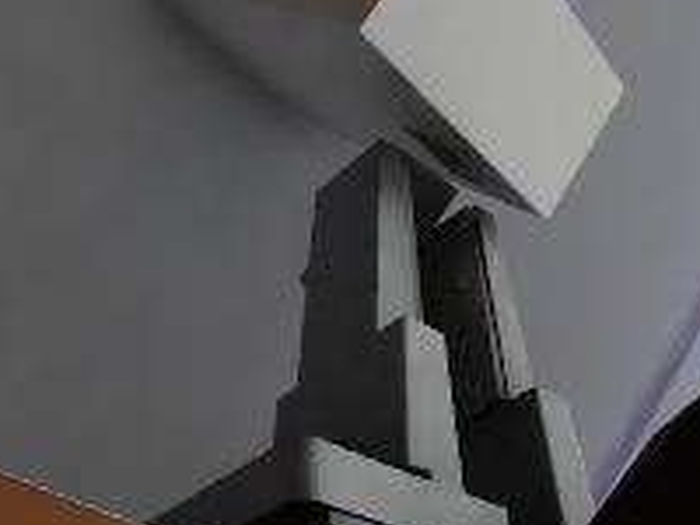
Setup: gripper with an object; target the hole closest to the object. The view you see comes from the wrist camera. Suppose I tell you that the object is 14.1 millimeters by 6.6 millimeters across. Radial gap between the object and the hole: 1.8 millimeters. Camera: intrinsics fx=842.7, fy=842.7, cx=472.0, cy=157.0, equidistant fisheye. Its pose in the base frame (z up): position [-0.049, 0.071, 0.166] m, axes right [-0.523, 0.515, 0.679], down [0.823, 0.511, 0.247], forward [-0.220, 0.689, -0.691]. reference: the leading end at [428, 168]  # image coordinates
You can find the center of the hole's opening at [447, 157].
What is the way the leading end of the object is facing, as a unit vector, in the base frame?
[-0.99, -0.09, 0.13]
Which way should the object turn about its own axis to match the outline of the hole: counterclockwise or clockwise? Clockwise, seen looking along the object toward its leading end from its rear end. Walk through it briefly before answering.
Across its leading end, its midline runs from [399, 147] to [455, 187]
Matched to the hole, that would run from [402, 150] to [452, 185]
So it's rolled about 9° counterclockwise
=> Clockwise
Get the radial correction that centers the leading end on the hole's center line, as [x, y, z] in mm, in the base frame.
[0.0, 2.5, 0.0]
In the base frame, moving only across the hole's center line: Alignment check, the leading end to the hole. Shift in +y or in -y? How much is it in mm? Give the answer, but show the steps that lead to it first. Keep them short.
Move right ≈ 1.8 mm, along [0.00, 0.73, 0.68]
Move away from the camera ≈ 1.7 mm, along [0.00, 0.68, -0.73]
y: 1.8 × 0.73 + 1.7 × 0.68 = 2.5 mm
=> +y, 2.5 mm
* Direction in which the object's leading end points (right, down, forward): [0.56, -0.83, 0.06]
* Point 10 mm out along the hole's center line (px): [416, 205]
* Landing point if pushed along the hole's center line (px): [439, 150]
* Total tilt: 9°
